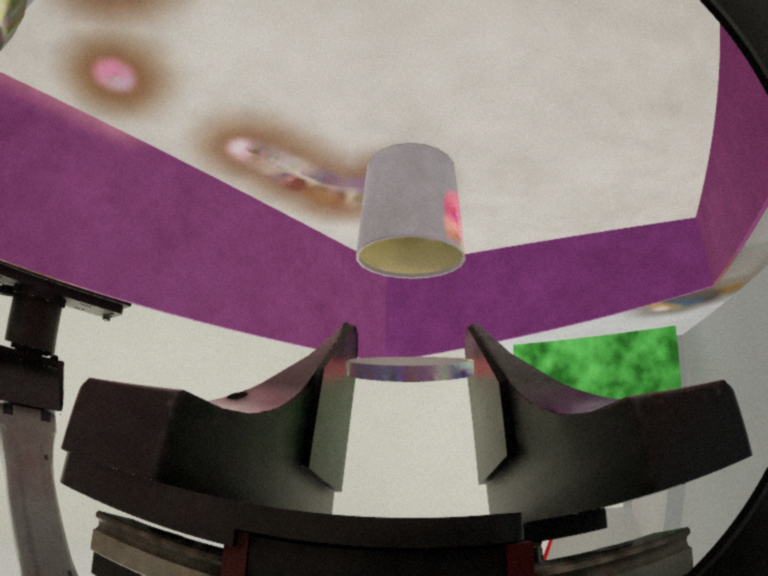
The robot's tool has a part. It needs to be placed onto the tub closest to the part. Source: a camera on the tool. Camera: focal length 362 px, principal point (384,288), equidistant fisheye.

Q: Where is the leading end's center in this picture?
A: (409,360)

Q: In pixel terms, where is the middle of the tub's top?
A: (410,260)

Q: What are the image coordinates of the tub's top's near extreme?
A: (410,245)

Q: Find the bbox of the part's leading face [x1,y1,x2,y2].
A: [345, 356, 473, 365]

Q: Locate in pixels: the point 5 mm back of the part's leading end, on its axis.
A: (409,373)

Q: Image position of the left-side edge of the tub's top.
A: (375,260)

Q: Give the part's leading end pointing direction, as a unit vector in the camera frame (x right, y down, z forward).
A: [0.00, -0.99, 0.13]

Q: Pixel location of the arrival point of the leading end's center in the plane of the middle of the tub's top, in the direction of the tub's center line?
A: (411,260)

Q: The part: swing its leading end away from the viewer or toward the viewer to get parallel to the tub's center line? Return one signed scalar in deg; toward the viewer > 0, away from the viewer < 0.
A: -10.5

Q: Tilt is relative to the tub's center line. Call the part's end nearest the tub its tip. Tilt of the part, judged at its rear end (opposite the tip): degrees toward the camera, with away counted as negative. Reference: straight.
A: -10.5°

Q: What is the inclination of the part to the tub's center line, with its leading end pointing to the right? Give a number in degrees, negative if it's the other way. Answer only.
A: -1.1

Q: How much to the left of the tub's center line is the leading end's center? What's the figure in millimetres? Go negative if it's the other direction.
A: -0.1
